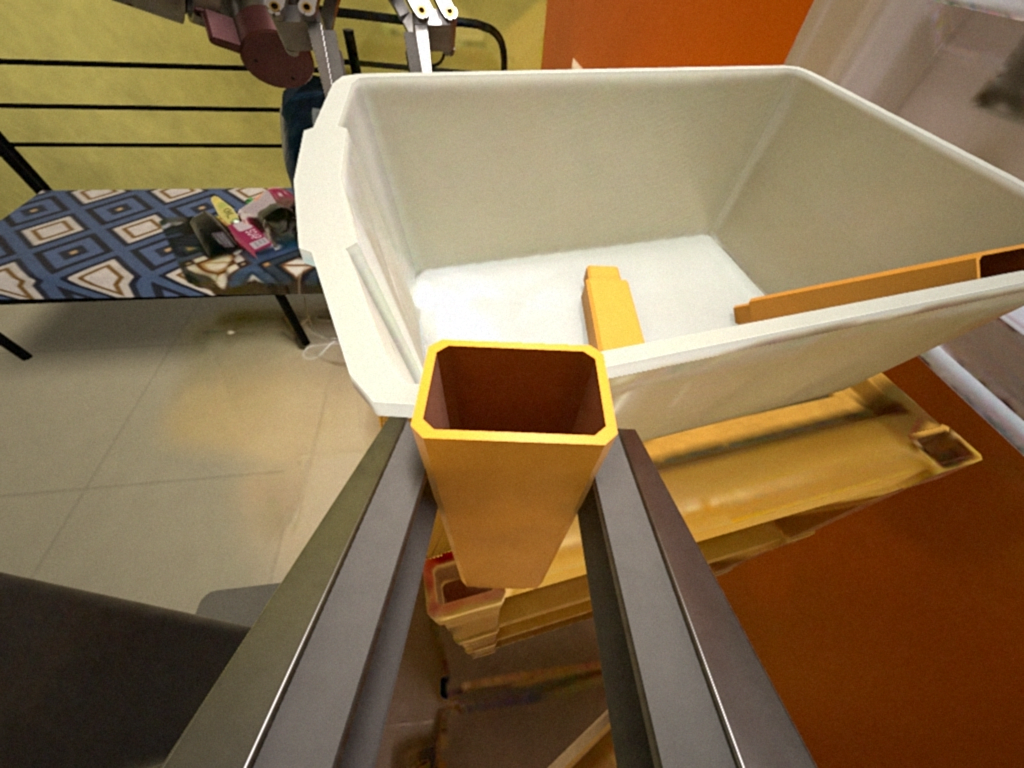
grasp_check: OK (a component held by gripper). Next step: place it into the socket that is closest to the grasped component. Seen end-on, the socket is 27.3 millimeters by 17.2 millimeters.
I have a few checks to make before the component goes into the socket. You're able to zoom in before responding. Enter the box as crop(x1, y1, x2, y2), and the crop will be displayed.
crop(340, 430, 580, 670)
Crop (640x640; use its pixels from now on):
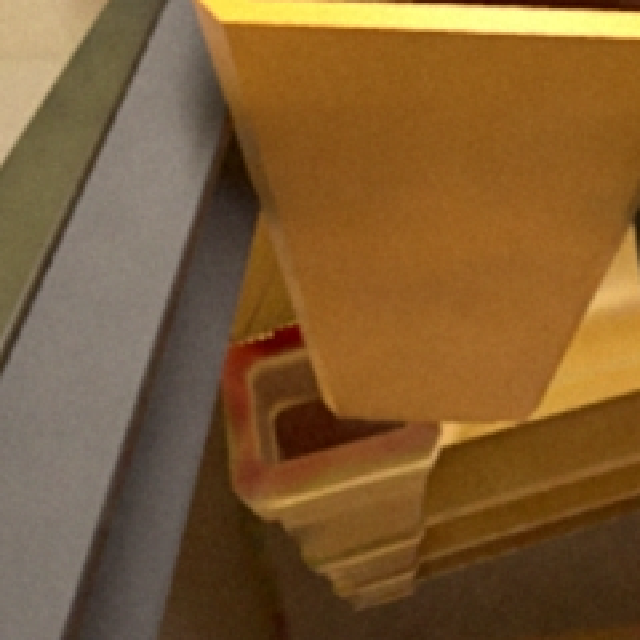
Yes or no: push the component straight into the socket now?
No. Turn the component 16 degrees anticlockwise, as seen from its upper end. Move the component 18 mm to the left and 3 mm toward the bottom of the picture. Then slide it straight in.
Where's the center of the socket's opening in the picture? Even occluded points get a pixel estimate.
x=329, y=393
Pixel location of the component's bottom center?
x=431, y=371
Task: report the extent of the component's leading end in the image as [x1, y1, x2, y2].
[354, 321, 505, 424]
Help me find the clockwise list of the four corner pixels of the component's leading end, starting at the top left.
x=362, y=321, x=504, y=326, x=505, y=424, x=354, y=419
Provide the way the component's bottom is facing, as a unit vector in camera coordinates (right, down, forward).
[-0.04, 0.62, 0.78]
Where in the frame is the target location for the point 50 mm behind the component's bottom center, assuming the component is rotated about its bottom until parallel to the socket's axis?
x=441, y=289
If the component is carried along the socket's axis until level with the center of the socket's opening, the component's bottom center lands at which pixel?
x=431, y=373
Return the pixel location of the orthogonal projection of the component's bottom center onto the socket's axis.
x=328, y=391
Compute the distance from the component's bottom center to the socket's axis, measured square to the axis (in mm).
18 mm
